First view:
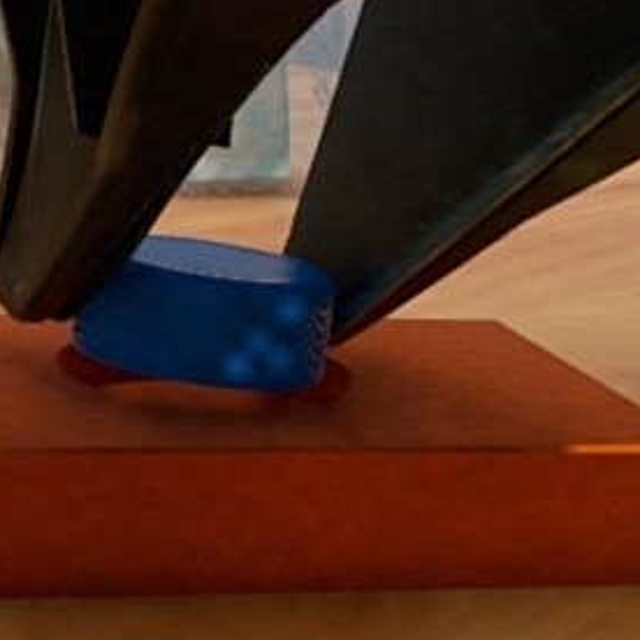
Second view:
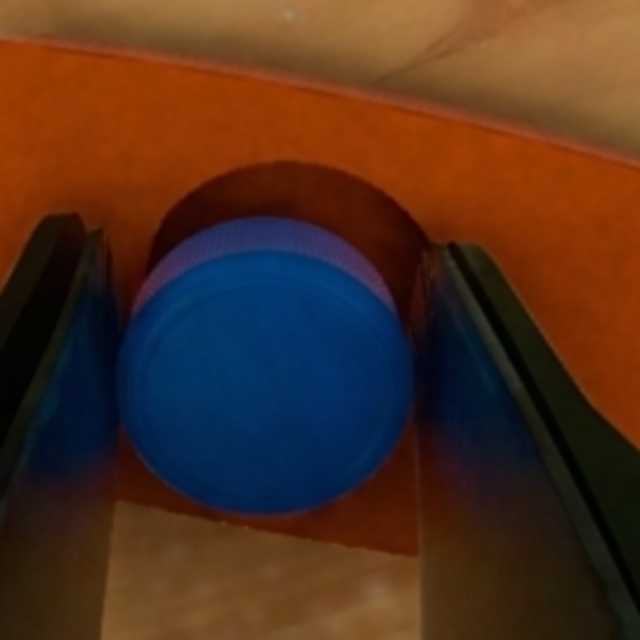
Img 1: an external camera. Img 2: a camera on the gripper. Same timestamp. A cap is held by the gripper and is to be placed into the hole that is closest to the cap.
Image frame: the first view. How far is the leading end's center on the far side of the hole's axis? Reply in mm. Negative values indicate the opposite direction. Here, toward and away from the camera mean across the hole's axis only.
-3.5
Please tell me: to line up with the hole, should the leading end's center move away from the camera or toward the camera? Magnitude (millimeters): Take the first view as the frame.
away, 3.5 mm
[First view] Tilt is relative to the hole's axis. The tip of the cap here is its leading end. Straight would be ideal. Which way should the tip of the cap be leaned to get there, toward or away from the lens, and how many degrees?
Away from the lens, 2°
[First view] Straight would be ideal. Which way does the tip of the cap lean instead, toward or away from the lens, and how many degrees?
Toward the lens, 2°
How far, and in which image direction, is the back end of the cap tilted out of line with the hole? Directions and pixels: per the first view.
4° to the right
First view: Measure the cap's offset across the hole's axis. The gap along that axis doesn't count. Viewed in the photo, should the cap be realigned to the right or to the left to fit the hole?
Right
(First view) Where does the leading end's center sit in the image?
(195, 355)
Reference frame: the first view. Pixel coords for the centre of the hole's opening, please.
(204, 366)
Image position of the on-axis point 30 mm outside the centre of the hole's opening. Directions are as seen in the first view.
(223, 119)
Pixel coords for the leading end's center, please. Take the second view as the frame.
(264, 349)
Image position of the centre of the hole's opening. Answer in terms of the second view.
(288, 320)
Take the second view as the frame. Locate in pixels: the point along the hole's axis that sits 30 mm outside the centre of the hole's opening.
(266, 476)
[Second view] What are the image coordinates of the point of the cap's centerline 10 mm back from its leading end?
(264, 392)
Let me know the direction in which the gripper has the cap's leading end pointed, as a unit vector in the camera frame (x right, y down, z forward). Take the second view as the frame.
[0.03, -0.35, 0.93]
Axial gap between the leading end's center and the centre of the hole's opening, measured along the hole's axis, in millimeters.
2.1 mm
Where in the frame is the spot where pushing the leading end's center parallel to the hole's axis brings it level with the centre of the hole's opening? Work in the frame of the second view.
(265, 341)
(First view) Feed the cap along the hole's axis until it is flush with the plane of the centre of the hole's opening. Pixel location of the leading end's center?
(194, 372)
